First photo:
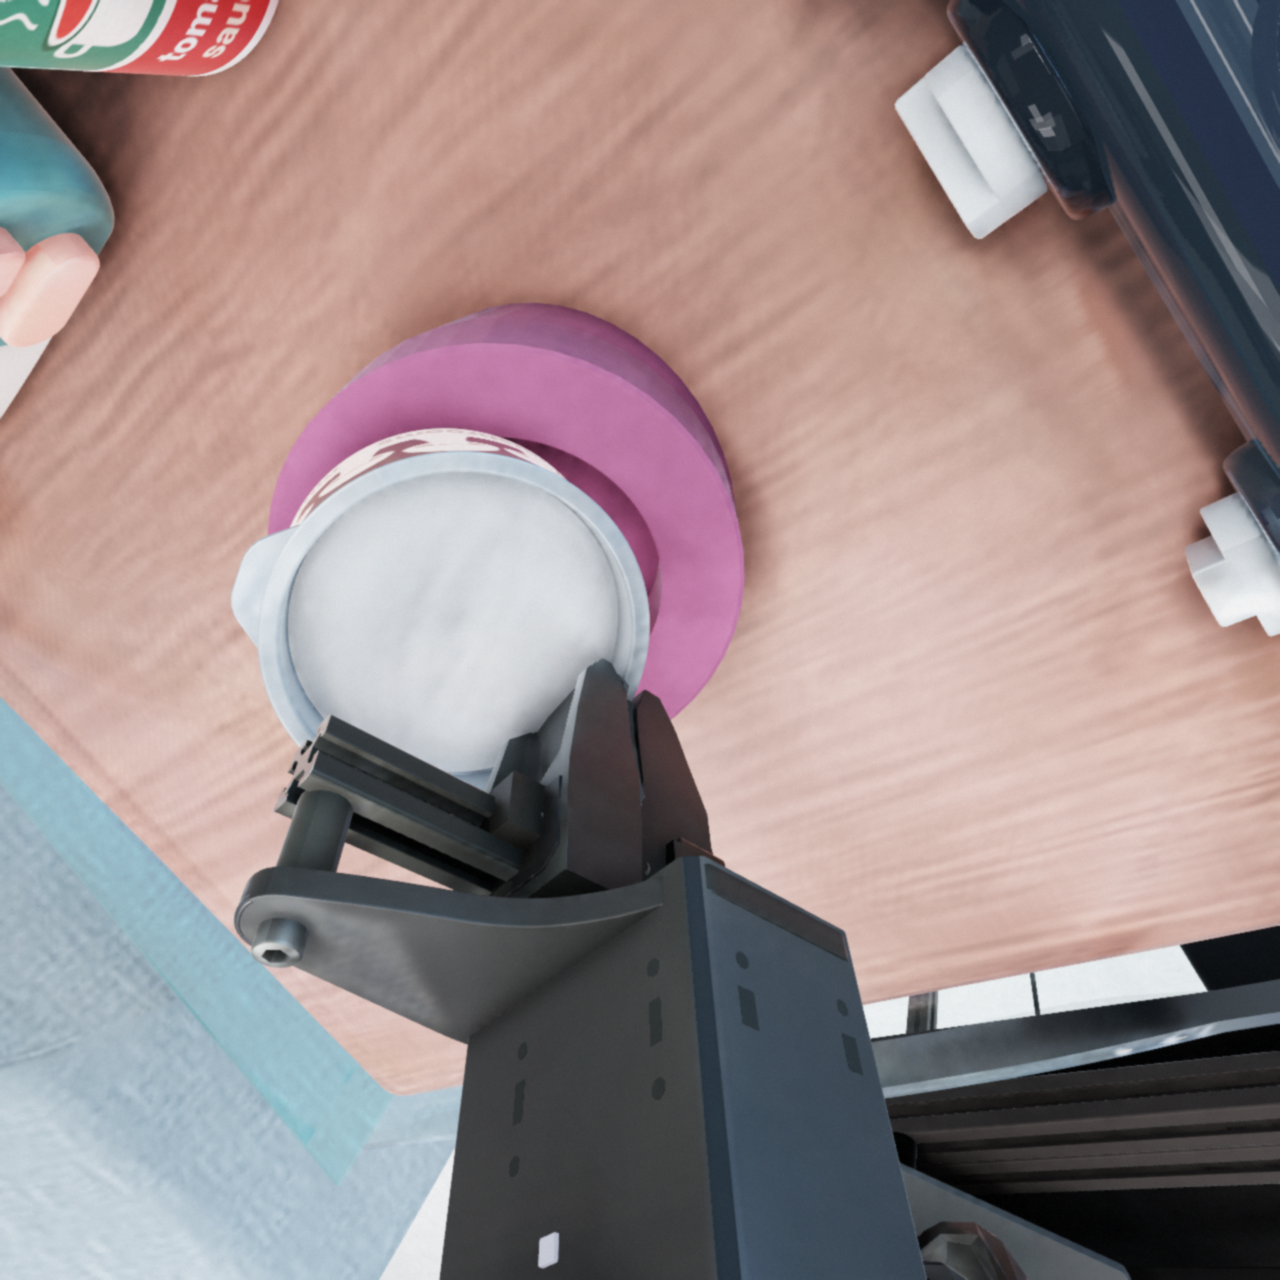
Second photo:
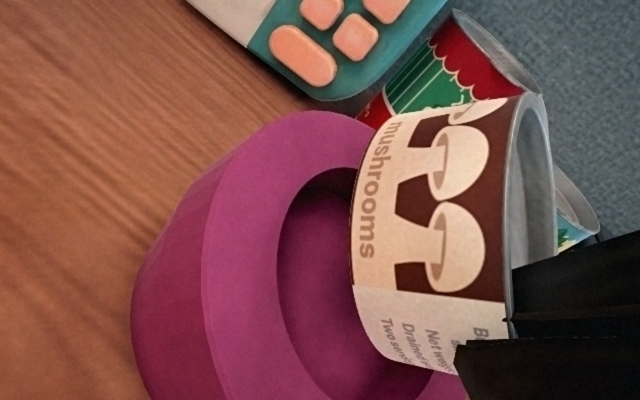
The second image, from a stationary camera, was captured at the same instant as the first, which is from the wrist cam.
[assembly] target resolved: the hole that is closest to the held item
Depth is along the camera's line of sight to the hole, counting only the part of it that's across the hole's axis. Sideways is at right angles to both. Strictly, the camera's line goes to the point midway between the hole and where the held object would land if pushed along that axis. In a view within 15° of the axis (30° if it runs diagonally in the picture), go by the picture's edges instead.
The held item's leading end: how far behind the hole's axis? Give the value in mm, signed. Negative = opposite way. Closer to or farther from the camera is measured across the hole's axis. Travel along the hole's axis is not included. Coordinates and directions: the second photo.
+5.7
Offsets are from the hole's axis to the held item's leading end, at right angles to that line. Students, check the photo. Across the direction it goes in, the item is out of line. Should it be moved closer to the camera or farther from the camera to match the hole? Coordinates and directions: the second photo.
Closer
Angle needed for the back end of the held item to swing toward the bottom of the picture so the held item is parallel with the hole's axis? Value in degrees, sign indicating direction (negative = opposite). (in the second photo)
-15
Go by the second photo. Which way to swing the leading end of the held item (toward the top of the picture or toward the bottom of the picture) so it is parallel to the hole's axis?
down
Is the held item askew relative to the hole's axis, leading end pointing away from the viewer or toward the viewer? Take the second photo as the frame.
toward
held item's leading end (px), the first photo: (450, 589)
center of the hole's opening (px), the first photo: (508, 586)
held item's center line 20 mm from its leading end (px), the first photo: (458, 621)
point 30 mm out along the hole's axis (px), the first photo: (488, 659)
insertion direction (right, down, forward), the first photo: [0.00, -0.52, 0.85]
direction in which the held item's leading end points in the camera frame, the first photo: [-0.26, -0.35, 0.90]
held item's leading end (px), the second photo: (410, 235)
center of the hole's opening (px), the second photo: (374, 281)
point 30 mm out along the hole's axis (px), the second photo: (471, 261)
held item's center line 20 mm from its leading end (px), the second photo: (486, 237)
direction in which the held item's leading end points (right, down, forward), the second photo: [-0.81, 0.03, 0.59]
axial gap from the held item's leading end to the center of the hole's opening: 11.9 mm
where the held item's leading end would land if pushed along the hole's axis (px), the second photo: (377, 244)
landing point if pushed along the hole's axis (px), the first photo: (460, 563)
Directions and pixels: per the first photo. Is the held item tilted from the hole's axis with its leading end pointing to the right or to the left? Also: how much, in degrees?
11° left
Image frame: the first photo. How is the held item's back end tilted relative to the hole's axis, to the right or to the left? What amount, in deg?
11° right
